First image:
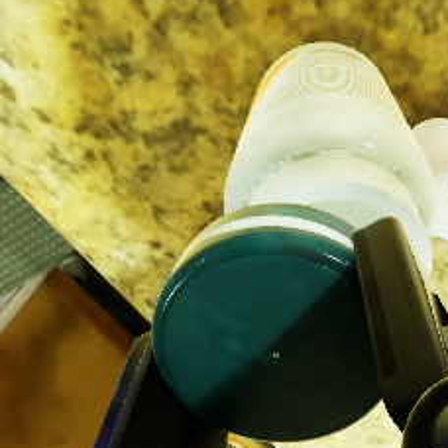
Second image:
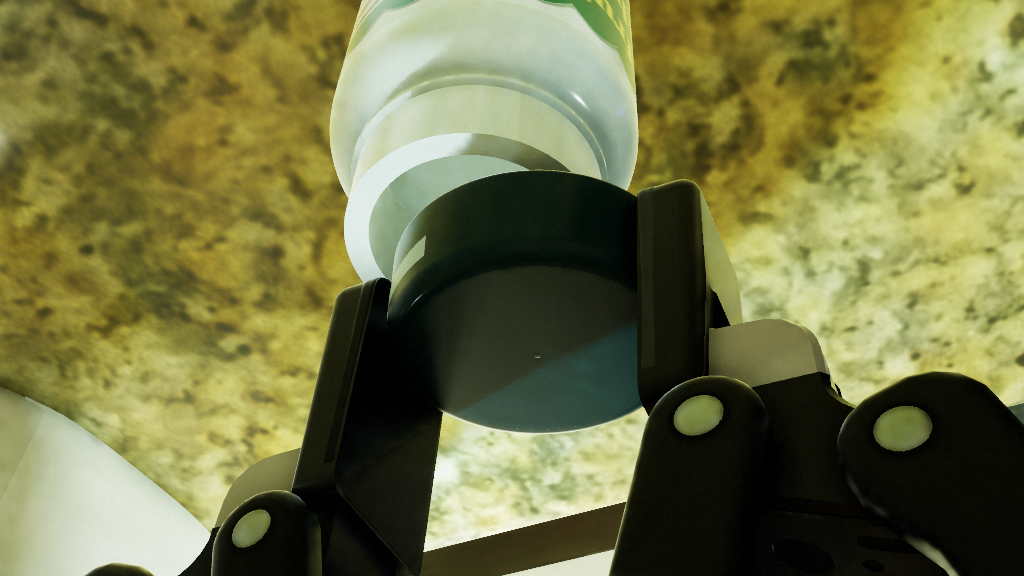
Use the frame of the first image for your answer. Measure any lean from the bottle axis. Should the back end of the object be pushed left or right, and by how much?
Right, 2°
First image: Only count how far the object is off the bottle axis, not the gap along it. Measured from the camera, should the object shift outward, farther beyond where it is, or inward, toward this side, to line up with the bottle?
Inward
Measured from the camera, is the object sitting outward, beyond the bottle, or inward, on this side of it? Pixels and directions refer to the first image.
Outward
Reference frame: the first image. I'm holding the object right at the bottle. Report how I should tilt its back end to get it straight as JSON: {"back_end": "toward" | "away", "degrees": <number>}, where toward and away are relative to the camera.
{"back_end": "away", "degrees": 7}
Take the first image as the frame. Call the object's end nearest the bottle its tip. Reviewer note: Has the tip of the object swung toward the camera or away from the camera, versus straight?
The tip has swung 7° away from the camera.
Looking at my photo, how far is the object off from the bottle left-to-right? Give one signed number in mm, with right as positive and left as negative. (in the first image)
-9.4 mm
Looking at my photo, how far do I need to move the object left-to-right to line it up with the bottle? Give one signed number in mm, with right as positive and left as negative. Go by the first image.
+9.4 mm
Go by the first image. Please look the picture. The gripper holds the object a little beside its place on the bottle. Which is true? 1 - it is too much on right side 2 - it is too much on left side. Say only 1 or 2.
2
